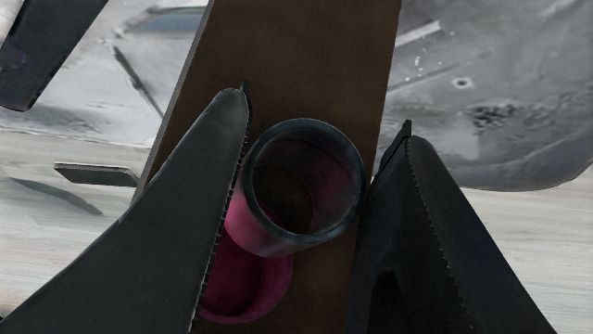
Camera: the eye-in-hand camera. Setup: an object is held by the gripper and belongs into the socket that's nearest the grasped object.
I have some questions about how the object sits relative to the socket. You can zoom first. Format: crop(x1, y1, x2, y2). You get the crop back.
crop(110, 4, 440, 334)
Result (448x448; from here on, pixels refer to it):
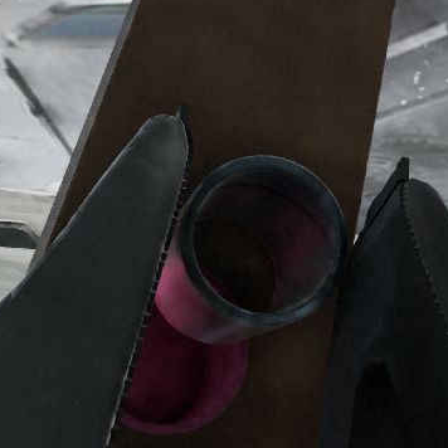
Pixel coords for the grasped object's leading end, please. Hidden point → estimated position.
(218, 275)
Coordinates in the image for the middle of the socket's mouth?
(165, 340)
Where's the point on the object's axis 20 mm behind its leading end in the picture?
(257, 246)
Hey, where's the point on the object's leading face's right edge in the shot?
(283, 282)
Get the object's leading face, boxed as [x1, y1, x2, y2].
[149, 209, 283, 344]
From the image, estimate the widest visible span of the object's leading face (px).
137 px
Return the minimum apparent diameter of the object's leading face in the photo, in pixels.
131 px
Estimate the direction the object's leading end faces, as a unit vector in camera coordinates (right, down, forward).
[-0.27, 0.24, 0.93]
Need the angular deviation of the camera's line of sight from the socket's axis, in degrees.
21.4 degrees
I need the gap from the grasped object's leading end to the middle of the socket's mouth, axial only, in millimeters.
5 mm
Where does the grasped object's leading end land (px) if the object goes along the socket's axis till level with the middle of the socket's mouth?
(206, 285)
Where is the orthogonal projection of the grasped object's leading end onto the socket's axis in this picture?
(175, 333)
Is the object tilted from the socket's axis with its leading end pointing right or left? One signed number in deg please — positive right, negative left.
7.9
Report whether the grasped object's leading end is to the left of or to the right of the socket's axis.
right
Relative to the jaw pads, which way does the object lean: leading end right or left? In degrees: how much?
left, 3.7 degrees
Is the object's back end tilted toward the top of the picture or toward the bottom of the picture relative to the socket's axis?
down
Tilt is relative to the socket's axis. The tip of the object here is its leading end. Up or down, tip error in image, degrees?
Up 7.8°
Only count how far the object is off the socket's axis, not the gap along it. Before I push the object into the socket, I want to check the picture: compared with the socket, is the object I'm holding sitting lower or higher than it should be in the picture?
higher
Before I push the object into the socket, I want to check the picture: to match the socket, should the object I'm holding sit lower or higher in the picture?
lower
